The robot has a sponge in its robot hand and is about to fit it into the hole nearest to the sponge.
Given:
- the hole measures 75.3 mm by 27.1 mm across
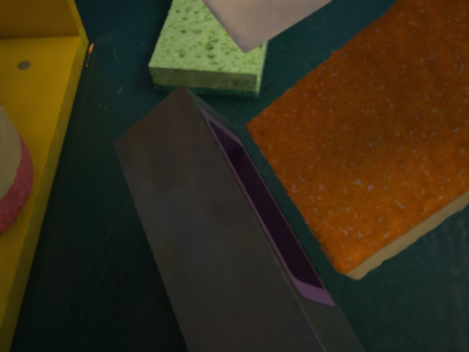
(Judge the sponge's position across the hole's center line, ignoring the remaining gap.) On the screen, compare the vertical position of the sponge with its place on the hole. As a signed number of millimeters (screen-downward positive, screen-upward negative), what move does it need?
-7.1 mm
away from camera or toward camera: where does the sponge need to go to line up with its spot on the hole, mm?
away from camera, 2.5 mm
